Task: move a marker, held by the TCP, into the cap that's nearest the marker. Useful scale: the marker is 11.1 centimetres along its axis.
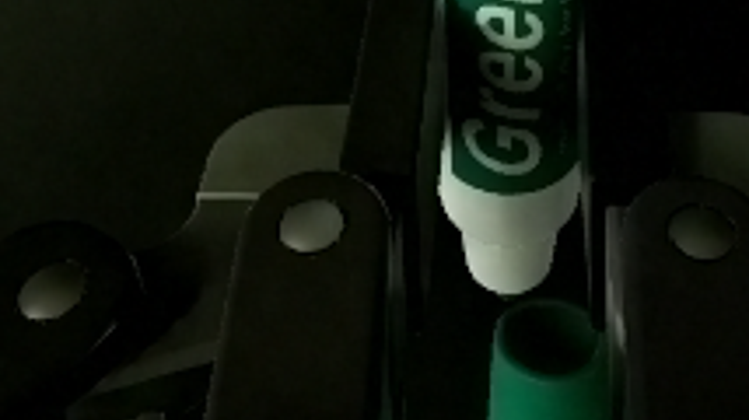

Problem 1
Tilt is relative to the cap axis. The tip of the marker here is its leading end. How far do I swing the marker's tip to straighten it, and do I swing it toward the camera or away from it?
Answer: 18°, toward the camera

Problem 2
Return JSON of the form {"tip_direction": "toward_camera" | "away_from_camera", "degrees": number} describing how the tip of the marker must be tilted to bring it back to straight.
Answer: {"tip_direction": "toward_camera", "degrees": 18}

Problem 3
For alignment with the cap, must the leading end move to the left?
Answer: no

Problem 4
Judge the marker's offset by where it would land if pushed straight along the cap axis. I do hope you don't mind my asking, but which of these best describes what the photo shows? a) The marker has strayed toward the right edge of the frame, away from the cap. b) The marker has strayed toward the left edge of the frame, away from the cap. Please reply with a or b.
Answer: b

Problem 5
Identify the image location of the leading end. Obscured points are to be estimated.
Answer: (509, 289)

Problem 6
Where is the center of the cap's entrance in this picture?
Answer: (551, 336)

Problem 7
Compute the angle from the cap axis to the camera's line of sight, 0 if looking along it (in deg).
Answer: 49

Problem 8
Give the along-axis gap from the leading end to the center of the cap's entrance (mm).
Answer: 7

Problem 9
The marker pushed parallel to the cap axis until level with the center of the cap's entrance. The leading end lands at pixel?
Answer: (509, 334)
